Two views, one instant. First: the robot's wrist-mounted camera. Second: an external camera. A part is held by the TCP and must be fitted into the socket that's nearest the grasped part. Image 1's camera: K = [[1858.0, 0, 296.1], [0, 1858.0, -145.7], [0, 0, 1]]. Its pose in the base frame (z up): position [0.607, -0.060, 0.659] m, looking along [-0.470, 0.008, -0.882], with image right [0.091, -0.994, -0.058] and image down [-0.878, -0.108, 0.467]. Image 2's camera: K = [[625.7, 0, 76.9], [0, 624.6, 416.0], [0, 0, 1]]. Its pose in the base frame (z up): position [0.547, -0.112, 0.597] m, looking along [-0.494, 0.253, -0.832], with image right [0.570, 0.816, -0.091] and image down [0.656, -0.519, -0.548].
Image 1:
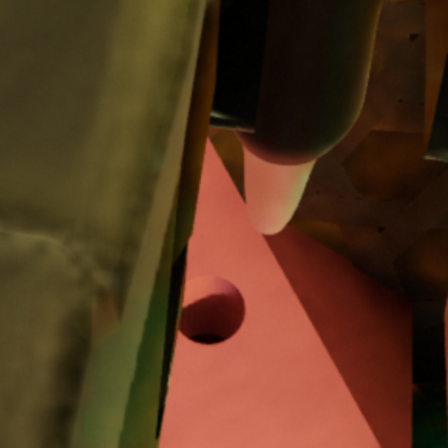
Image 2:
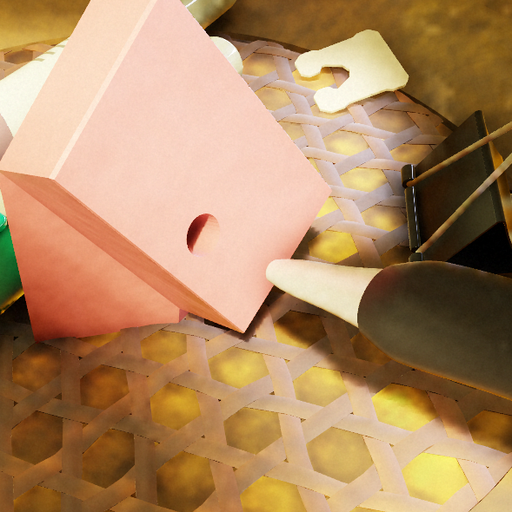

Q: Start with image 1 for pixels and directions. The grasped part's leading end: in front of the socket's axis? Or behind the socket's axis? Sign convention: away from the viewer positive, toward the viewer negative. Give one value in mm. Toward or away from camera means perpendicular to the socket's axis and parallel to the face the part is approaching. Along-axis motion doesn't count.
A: -0.5
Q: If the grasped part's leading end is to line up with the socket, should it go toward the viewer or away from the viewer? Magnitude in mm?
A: 0.5 mm away
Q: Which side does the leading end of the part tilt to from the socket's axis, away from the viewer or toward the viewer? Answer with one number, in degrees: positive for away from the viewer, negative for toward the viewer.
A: 0
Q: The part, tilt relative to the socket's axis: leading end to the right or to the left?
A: Left
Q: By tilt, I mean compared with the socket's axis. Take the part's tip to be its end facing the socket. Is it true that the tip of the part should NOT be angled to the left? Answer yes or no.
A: yes
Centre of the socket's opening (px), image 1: (208, 309)
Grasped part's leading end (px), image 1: (268, 220)
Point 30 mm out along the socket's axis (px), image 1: (217, 149)
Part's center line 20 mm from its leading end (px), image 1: (289, 97)
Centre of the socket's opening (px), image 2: (203, 235)
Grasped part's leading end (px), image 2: (272, 270)
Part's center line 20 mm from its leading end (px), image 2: (406, 309)
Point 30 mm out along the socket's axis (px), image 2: (363, 272)
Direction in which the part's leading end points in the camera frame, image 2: [-0.46, -0.39, 0.80]
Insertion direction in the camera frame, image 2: [-0.48, -0.38, 0.79]
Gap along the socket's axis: 19.7 mm
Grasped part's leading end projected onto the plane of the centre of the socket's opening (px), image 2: (180, 246)
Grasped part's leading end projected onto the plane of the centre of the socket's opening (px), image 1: (257, 318)
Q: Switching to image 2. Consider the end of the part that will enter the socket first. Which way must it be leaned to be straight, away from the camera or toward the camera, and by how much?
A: Toward the camera, 2°
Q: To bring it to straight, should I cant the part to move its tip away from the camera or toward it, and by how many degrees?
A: Tip toward the camera, 2°
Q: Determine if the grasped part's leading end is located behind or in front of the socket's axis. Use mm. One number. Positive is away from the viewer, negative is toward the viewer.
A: -3.9
